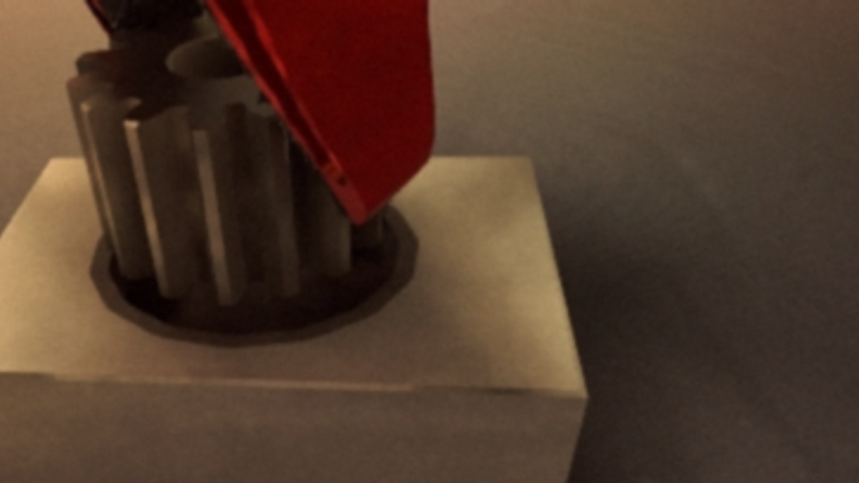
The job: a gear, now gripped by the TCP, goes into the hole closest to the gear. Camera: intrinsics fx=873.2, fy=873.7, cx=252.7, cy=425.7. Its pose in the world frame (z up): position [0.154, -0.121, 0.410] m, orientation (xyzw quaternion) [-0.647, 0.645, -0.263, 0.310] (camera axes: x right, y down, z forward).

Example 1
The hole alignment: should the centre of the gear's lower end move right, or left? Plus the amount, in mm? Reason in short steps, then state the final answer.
Bottom at [246, 223], hole at [253, 248]
Gap along the axis ≈ 3.4 mm
Pushed straight in, it lands at [247, 242]
Its miss has a component of 5.0 px left
Scale that way ≈ 6.52 px/mm
Offset = 5.0 / 6.52 = 0.8 mm
So: Right, 0.8 mm
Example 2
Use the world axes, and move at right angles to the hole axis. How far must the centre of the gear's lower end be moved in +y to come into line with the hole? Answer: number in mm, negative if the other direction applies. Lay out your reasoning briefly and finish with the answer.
Move right ≈ 0.8 mm, along [0.07, -1.00, 0.00]
Move away from the camera ≈ -1.9 mm, along [1.00, 0.07, 0.00]
y: 0.8 × -1.0 + -1.9 × 0.07 = -0.9 mm
So: -0.9
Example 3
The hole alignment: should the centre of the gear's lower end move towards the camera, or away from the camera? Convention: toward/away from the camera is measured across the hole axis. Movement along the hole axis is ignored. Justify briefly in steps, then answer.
Bottom at [246, 223], hole at [253, 248]
Gap along the axis ≈ 3.4 mm
Pushed straight in, it lands at [247, 242]
Its miss has a component of 6.4 px away from the camera
Scale that way ≈ 3.37 px/mm
Offset = 6.4 / 3.37 = 1.9 mm
So: Towards
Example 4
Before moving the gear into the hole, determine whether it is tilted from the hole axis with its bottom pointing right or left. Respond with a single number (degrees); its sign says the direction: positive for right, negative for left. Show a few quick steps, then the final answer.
Bottom at [246, 223]
20 mm back along its center line: [230, 93]
If it were straight, that would be at [236, 91]
The difference has a component of 6.6 px left
At about 7.35 px/mm, that's 6.6 / 7.35 = 0.9 mm
Its upper end leans asin(0.9 / 20) = 3° that way, so its bottom points right
So: 3
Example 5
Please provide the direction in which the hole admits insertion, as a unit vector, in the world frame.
[0.00, 0.00, -1.00]
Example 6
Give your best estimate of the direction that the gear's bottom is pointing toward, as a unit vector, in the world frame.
[0.03, -0.04, -1.00]
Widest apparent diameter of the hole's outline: 288 px
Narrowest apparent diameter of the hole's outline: 151 px
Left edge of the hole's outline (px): [108, 259]
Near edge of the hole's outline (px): [259, 334]
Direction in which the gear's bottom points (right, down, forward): [0.10, 0.72, 0.69]
